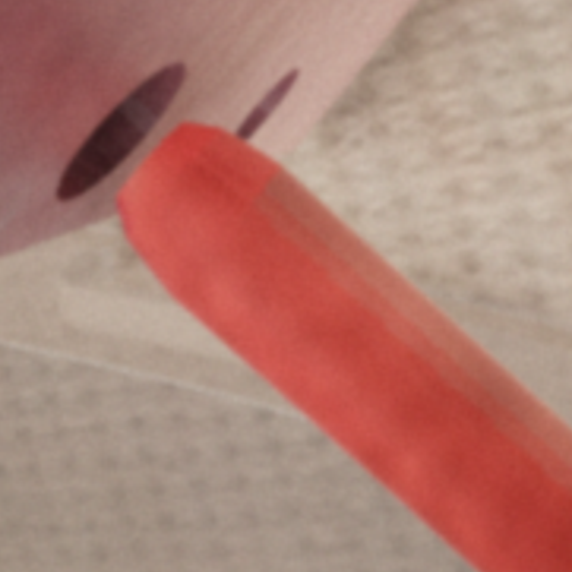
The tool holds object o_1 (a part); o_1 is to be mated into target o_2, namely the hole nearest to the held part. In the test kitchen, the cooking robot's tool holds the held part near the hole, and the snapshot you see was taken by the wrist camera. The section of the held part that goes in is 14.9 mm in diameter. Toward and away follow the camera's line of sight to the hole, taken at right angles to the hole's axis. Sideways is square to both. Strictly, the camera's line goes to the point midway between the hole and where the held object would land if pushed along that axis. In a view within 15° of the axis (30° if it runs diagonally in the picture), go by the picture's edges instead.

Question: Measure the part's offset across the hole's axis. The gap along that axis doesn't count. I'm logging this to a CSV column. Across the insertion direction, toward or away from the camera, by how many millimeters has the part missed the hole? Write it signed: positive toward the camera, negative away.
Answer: -3.5

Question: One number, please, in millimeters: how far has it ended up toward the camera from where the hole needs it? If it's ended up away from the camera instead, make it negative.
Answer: -3.5 mm

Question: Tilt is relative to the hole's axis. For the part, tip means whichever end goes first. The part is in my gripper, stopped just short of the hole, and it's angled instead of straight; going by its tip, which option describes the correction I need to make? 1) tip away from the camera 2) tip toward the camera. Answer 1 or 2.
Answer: 1
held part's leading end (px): (150, 158)
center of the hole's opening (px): (123, 131)
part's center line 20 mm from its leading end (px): (316, 313)
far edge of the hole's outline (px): (138, 145)
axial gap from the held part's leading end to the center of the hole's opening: 0.0027 m
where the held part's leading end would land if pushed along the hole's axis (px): (129, 139)
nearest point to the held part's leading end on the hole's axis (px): (145, 151)
